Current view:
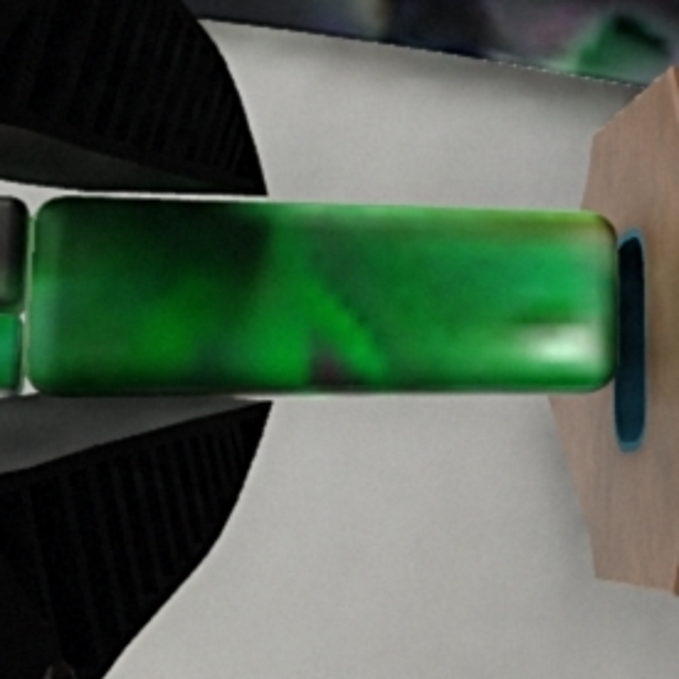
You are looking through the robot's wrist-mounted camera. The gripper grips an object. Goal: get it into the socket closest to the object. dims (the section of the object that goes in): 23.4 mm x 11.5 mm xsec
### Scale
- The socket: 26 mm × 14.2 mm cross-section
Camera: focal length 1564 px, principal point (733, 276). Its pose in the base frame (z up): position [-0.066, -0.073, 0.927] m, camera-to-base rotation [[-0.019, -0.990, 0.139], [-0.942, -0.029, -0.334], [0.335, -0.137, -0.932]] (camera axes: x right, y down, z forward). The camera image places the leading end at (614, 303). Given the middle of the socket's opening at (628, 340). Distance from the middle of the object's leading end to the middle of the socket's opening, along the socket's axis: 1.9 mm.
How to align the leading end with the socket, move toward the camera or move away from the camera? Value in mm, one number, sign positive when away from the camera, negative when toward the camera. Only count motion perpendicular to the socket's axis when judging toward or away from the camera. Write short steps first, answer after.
Leading end at (614, 303), socket at (628, 340)
Gap along the axis ≈ 1.9 mm
Pushed straight in, it lands at (628, 304)
Its miss has a component of 1.0 px away from the camera
Scale that way ≈ 2.13 px/mm
Offset = 1.0 / 2.13 = 0.5 mm
Final answer: -0.5
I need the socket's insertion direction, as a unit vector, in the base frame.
[0.00, -1.00, 0.00]
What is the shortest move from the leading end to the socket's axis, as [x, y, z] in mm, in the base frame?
[-4.6, 0.0, -0.1]
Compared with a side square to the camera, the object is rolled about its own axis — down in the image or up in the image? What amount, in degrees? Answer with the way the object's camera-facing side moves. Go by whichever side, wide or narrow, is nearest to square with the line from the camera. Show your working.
Across its leading end, its midline runs from (612, 222) to (615, 386)
Square to the camera, that would run from (616, 220) to (611, 387)
So it's rolled about 10° up in the image
Final answer: up, 10°
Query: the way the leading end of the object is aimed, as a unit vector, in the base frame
[0.00, -1.00, 0.00]
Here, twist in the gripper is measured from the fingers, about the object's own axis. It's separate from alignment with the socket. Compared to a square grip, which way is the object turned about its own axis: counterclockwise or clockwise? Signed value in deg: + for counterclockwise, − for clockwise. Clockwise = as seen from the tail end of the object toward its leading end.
10
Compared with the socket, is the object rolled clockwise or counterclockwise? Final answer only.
counterclockwise
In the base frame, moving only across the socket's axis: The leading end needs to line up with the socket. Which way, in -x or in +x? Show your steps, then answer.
Move down in the image ≈ 4.6 mm, along [-0.99, 0.00, -0.12]
Move away from the camera ≈ -0.5 mm, along [0.12, 0.00, -0.99]
x: 4.6 × -0.99 + -0.5 × 0.12 = -4.6 mm
Final answer: -x
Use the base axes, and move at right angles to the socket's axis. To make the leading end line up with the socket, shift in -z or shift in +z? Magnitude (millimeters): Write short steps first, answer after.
Move down in the image ≈ 4.6 mm, along [-0.99, 0.00, -0.12]
Move away from the camera ≈ -0.5 mm, along [0.12, 0.00, -0.99]
z: 4.6 × -0.12 + -0.5 × -0.99 = -0.1 mm
Final answer: -z, 0.1 mm
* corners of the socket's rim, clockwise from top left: (613, 247), (643, 230), (645, 440), (615, 444)
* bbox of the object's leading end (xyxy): [603, 219, 625, 388]
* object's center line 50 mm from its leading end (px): (199, 292)
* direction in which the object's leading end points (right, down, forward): [0.94, 0.03, 0.33]
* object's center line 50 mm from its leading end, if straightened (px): (199, 294)
